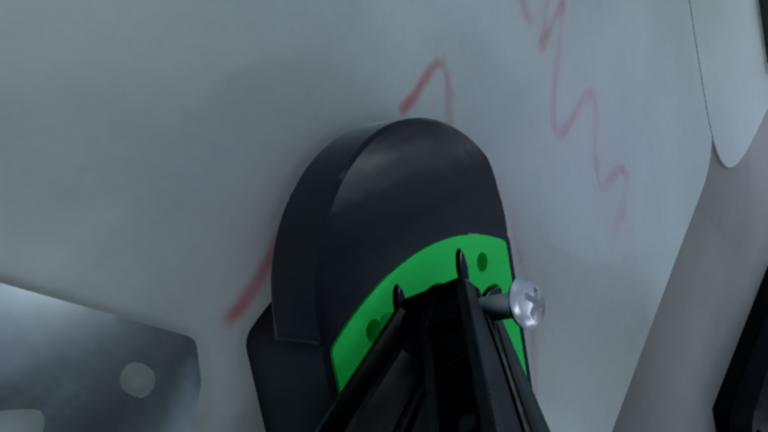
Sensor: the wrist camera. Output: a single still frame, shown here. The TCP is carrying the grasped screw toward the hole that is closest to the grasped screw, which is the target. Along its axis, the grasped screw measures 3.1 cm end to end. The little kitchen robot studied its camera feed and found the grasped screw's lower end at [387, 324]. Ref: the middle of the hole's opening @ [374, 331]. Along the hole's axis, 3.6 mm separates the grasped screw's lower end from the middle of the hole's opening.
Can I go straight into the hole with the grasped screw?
Not yet. Tilt the grasped screw's back end 9° toward the bottom of the picture and 9° to the far side, pivoting on its leading end. Move the grasped screw 1.4 mm toward the bottom of the picture and 0.9 mm to the far side. Then push it straight in.
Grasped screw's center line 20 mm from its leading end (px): [476, 310]
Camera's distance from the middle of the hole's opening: 13.6 cm
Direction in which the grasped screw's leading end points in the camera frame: [-0.68, 0.21, 0.70]
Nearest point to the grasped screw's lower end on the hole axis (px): [390, 332]
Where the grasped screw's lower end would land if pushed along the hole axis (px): [371, 322]
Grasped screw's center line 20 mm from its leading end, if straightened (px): [488, 333]
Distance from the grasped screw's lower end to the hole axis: 1.7 mm
